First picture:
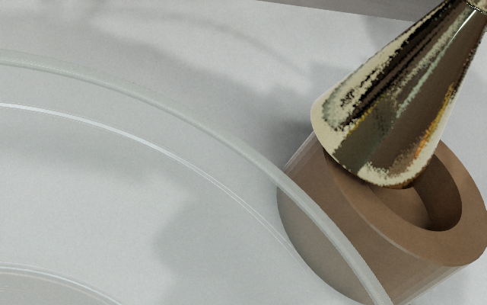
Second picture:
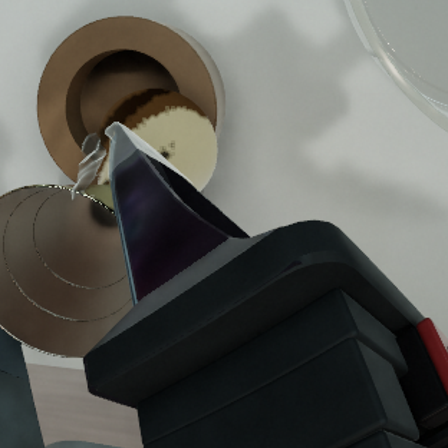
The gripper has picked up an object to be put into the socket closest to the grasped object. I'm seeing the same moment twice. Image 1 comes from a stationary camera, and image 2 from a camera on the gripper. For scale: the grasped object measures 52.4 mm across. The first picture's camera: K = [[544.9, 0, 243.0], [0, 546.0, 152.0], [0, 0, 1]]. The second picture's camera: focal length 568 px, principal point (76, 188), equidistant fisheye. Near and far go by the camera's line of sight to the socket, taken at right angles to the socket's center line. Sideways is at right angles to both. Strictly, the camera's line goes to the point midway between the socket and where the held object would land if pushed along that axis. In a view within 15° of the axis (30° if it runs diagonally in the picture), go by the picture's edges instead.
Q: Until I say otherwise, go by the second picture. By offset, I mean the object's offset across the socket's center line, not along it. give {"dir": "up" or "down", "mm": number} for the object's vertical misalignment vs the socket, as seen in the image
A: {"dir": "down", "mm": 21.5}
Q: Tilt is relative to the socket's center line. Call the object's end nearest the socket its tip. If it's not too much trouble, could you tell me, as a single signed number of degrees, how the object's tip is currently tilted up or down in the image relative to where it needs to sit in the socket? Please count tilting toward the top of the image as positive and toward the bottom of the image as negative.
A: +4°
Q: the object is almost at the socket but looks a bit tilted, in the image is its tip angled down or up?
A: its tip is angled up.
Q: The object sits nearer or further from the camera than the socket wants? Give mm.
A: Nearer, 5.9 mm.
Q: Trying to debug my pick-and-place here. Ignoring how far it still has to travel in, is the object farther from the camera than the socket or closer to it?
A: Closer
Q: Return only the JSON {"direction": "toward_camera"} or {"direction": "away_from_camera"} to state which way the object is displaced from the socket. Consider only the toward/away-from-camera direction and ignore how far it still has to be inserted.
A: {"direction": "toward_camera"}
